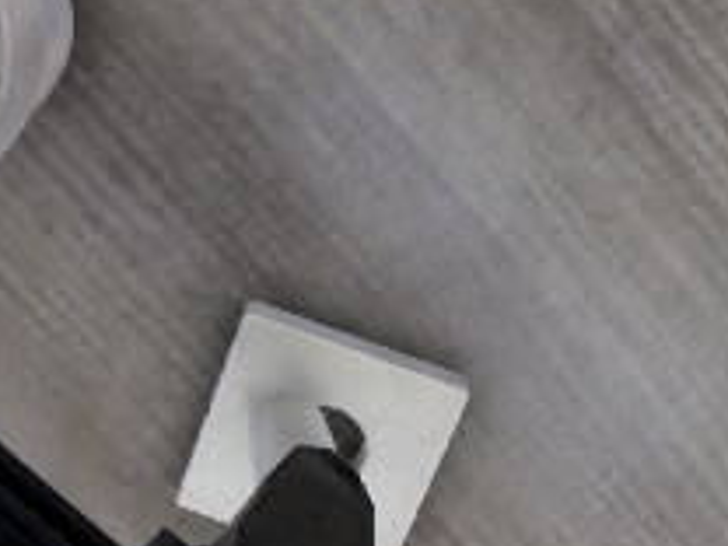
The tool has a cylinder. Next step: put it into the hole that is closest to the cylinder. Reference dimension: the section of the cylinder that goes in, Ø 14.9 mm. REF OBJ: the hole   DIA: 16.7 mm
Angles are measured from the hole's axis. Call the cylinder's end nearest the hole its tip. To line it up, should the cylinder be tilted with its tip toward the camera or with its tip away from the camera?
Tilt it 9° with its tip toward the camera.

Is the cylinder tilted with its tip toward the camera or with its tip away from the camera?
It's tilted 9° with its tip away from the camera.

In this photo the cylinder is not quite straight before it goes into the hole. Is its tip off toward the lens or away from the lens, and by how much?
Away from the lens, 9°

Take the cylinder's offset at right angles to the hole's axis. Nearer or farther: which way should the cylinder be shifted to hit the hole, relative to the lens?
Farther

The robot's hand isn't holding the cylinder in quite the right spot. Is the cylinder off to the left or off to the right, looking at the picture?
It's off to the left.

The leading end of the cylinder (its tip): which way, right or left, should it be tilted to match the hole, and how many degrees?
Right, 6°

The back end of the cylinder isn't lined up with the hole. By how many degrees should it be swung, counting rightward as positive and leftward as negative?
-6°
